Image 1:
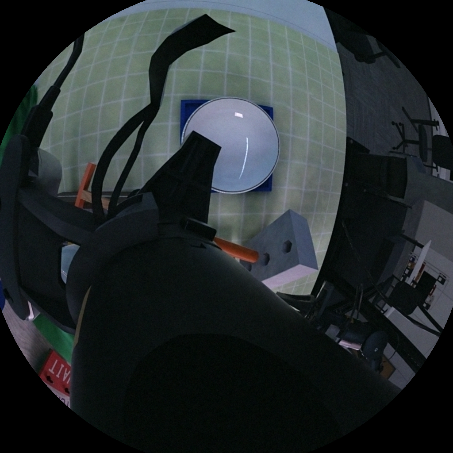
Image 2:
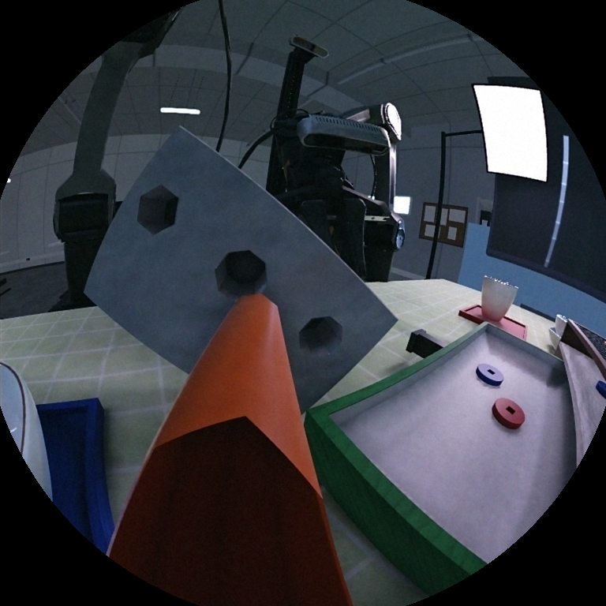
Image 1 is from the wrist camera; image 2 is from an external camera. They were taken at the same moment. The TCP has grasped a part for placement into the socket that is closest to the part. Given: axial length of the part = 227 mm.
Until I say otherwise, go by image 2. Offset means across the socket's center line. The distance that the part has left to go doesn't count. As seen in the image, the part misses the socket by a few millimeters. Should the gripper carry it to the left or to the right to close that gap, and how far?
To the left, 6.2 mm
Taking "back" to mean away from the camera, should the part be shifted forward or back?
forward
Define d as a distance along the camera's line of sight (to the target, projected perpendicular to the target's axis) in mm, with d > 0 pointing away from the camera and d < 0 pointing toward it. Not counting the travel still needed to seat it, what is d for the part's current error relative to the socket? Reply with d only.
10.9
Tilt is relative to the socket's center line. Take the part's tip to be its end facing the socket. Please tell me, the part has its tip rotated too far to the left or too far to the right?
Too far to the right.
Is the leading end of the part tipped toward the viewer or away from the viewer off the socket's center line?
away
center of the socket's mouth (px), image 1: (265, 259)
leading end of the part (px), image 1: (254, 256)
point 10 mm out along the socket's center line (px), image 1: (259, 257)
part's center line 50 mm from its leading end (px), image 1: (225, 247)
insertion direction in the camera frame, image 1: [0.87, 0.34, 0.35]
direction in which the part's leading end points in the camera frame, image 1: [0.81, 0.33, 0.48]
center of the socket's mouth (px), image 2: (241, 277)
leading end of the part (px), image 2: (254, 318)
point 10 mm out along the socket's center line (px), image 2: (239, 284)
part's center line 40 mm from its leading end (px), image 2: (242, 385)
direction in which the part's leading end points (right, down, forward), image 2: [-0.16, -0.21, 0.97]
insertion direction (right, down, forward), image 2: [-0.20, -0.34, 0.92]
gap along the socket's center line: 0.0094 m
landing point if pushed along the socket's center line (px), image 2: (254, 307)
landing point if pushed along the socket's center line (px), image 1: (259, 258)
